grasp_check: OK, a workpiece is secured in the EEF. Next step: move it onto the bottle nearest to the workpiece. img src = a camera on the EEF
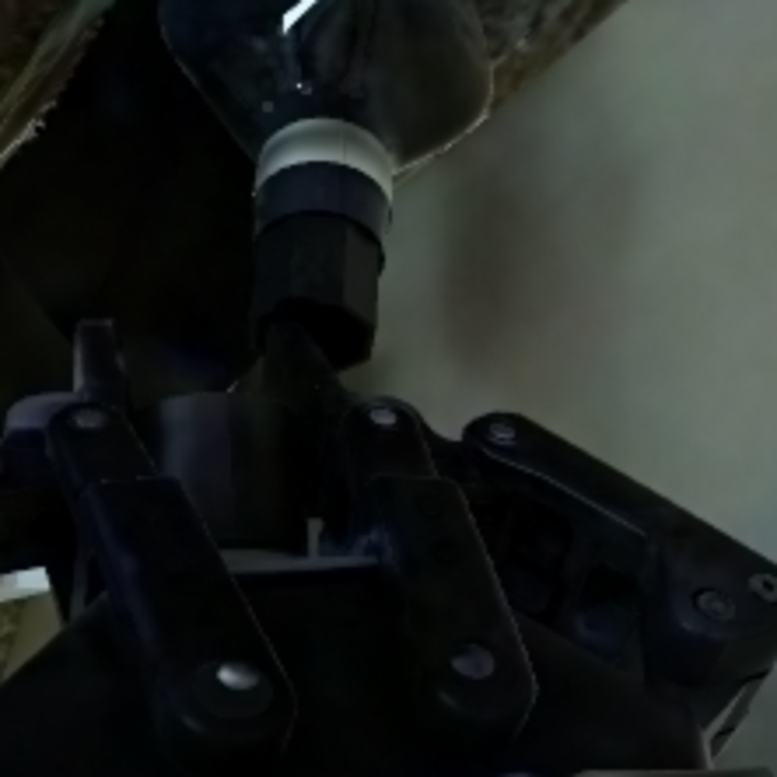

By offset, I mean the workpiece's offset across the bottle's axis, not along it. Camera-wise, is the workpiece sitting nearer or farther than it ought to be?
nearer
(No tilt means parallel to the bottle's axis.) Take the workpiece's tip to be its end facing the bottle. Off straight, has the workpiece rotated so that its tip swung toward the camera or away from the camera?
Toward the camera
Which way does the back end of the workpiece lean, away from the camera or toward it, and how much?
Away from the camera, 6.6 degrees.
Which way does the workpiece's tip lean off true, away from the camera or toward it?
Toward
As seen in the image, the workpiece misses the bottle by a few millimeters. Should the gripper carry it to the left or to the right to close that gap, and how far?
To the right, 17.0 mm
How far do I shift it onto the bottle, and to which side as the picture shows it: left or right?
17.0 mm to the right
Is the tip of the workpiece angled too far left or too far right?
Too far left
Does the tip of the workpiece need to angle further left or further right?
Further right
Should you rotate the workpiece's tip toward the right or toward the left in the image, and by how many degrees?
Toward the right, 12.8°
